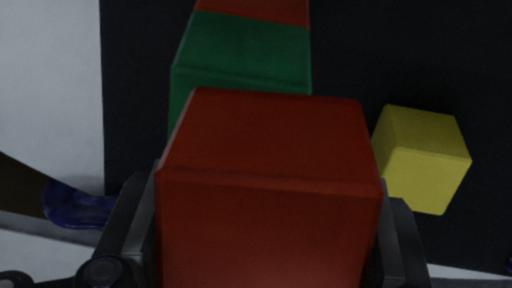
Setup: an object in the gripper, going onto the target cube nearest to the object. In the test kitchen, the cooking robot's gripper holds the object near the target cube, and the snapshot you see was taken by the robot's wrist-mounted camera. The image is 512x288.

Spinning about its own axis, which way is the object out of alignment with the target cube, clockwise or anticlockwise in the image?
It's out anticlockwise.

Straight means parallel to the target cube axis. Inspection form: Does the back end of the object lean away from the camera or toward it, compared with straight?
The back end leans 9° toward the camera.

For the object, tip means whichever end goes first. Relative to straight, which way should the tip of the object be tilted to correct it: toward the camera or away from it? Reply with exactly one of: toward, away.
toward

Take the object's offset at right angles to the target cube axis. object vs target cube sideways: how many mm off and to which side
13.7 mm, right

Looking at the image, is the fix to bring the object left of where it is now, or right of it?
The fix is to bring it left.

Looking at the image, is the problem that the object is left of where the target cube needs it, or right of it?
It's right of it.

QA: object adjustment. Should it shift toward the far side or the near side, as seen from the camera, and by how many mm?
Far side, 12.3 mm

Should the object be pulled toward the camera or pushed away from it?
pushed
